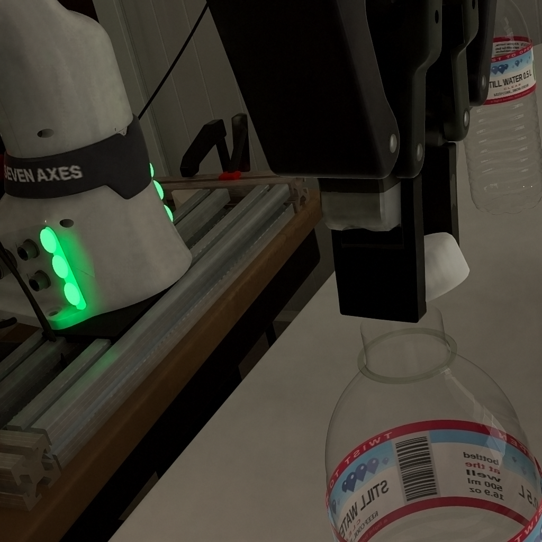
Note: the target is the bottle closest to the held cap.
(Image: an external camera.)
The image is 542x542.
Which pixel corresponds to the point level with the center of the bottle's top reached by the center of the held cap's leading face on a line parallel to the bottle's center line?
(424, 310)
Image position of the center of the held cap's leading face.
(420, 291)
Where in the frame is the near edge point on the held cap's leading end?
(420, 305)
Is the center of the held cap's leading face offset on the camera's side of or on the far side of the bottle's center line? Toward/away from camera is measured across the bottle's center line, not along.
Far side
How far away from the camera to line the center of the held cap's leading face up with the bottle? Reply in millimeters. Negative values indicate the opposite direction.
-3.7
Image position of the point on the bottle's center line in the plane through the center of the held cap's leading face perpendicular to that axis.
(396, 302)
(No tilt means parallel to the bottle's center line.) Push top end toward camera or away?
toward
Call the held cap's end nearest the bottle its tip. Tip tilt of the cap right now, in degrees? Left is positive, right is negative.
-13°
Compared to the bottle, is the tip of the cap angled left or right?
Right.
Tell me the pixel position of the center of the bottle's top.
(400, 321)
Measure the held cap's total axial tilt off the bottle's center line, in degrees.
20 deg
